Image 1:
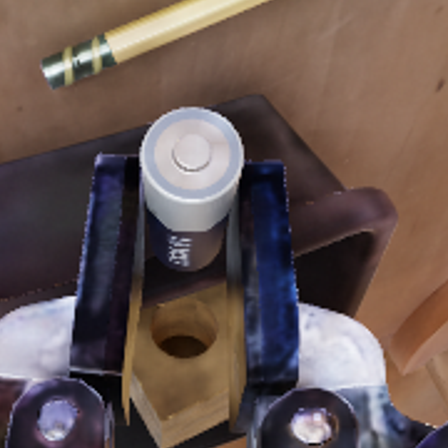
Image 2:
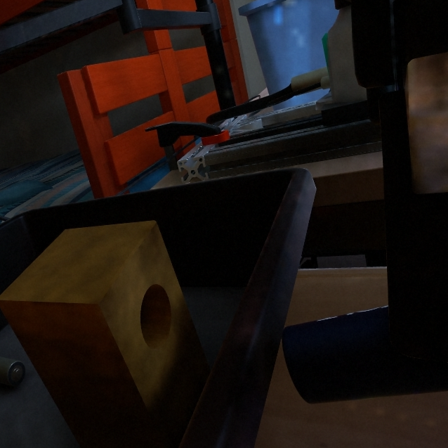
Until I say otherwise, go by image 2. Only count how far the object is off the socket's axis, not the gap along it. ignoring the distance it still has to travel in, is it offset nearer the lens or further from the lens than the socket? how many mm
further from the lens, 3 mm
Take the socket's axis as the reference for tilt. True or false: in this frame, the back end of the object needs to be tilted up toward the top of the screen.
False
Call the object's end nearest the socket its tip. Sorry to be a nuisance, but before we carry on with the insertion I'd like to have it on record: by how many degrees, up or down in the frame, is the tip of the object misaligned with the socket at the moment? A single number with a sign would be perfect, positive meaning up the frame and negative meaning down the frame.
-15.1°
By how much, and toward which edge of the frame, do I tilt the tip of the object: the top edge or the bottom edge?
15.1° toward the top edge
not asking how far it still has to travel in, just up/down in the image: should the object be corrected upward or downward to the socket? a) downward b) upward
b
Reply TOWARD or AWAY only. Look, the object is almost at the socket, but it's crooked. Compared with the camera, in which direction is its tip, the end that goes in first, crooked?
AWAY
